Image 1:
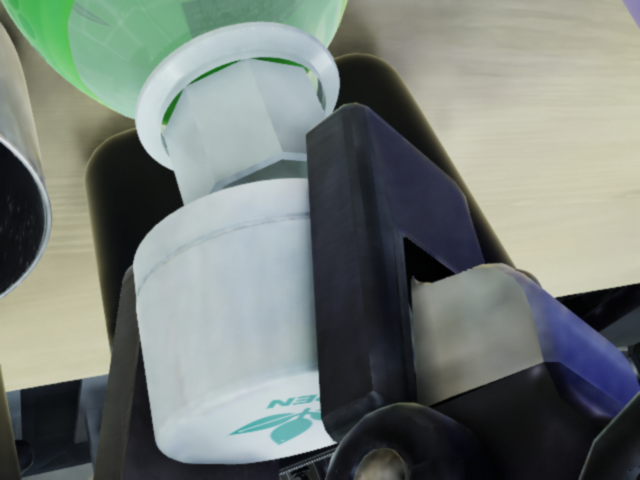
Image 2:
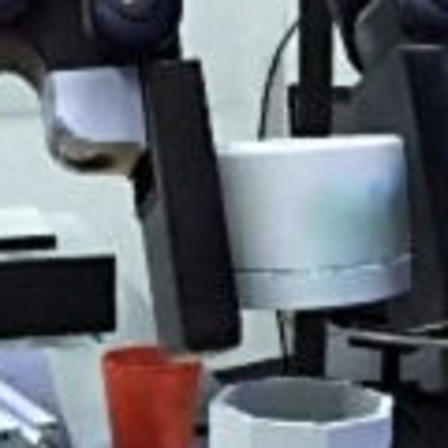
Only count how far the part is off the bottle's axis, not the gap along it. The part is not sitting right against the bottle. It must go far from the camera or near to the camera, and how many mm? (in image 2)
Near to the camera, by 12 mm.
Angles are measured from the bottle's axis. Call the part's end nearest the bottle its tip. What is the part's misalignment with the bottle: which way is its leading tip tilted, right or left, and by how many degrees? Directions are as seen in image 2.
Right, 5 degrees
